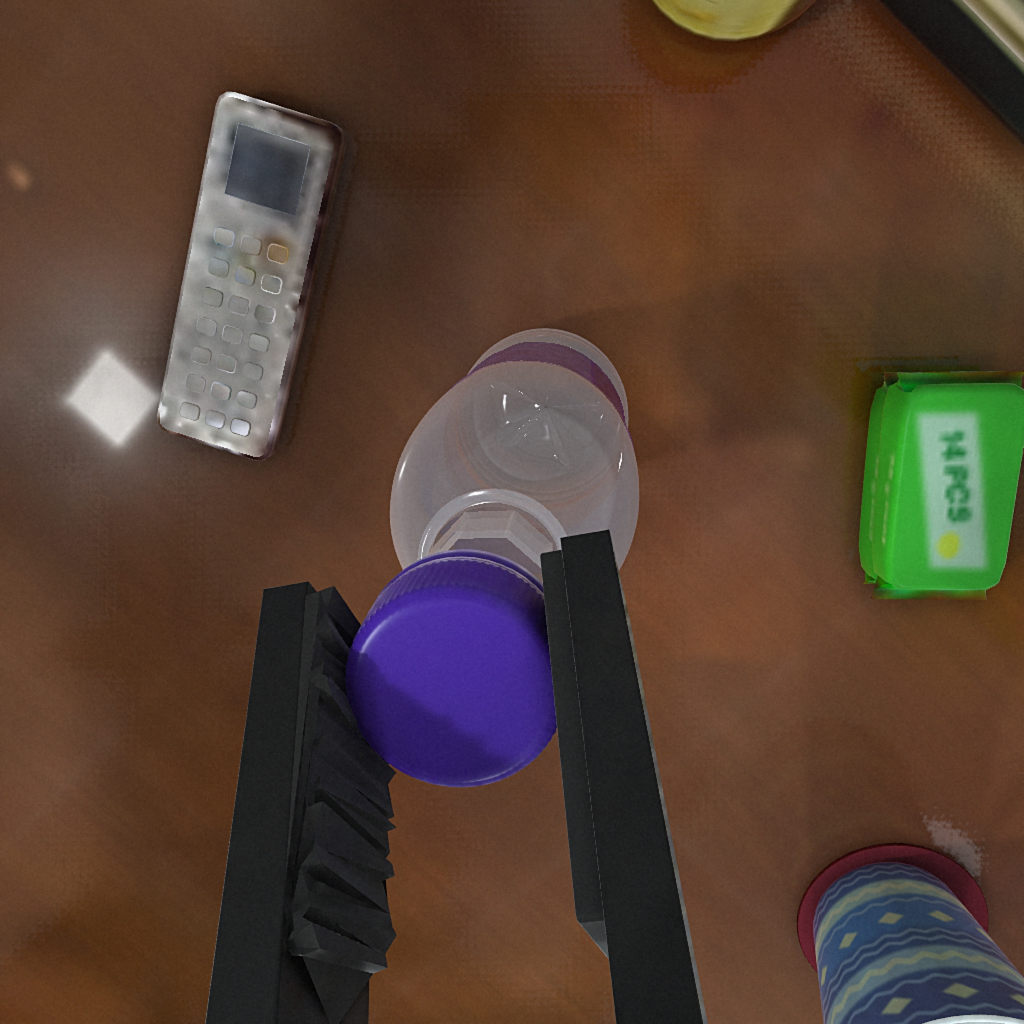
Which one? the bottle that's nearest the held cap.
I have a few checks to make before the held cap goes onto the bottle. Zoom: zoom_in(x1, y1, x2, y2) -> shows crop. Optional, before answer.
zoom_in(290, 430, 650, 790)
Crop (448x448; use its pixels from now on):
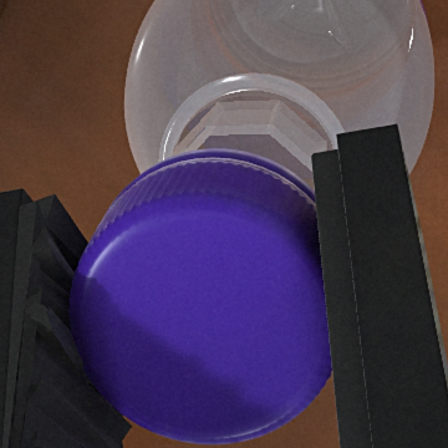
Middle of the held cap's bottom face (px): (221, 264)
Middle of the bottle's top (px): (243, 202)
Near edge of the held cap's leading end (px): (257, 153)
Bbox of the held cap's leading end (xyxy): [99, 147, 345, 374]
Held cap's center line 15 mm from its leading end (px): (204, 322)
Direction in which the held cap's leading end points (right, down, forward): [0.07, -0.28, 0.96]
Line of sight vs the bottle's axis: 21°
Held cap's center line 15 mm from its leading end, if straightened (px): (203, 320)
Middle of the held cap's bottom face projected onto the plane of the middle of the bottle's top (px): (246, 187)
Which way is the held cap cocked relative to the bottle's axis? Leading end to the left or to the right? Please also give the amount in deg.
Left, 1°
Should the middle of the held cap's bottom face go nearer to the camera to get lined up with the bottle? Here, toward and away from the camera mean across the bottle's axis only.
No
